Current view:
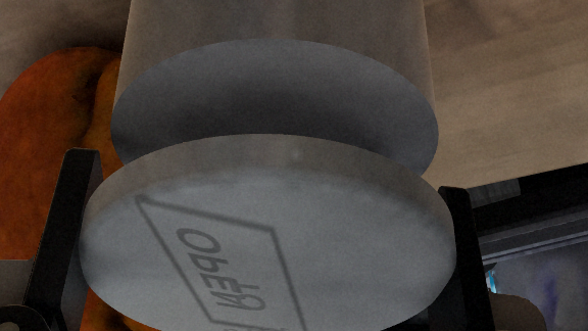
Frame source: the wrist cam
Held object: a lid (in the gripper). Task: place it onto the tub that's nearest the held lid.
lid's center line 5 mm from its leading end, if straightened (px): [273, 267]
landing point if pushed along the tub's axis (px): [274, 164]
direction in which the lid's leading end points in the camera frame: [-0.04, -0.85, 0.52]
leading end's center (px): [273, 246]
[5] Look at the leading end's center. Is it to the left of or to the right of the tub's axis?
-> left
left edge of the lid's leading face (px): [87, 244]
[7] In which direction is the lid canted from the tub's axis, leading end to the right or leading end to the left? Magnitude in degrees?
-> 0.3° right
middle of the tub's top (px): [278, 151]
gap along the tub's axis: 21.7 mm
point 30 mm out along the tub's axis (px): [277, 271]
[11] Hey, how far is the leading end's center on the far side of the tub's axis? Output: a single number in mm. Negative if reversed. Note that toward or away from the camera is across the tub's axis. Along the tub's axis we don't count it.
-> 5.4
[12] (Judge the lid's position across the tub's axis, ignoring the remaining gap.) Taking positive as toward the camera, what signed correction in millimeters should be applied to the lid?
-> +5.4 mm
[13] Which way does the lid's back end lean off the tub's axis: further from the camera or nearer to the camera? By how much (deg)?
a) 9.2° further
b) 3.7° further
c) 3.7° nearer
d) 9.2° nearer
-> c
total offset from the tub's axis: 5.5 mm
